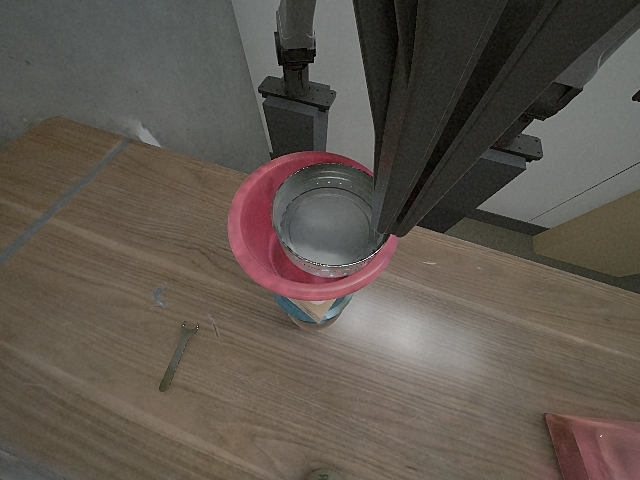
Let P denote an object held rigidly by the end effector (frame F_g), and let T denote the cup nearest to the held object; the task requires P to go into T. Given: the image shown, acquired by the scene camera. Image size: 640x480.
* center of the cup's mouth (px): [314, 210]
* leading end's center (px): [329, 229]
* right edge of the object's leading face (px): [379, 232]
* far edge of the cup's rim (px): [319, 157]
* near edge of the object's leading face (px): [327, 278]
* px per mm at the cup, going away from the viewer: 2.1
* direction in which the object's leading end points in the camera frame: [-0.02, 0.42, 0.91]
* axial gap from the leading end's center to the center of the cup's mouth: 4.0 mm
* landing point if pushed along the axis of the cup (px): [328, 234]

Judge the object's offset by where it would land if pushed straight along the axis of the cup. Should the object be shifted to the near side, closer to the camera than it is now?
No

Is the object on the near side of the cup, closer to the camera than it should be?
Yes
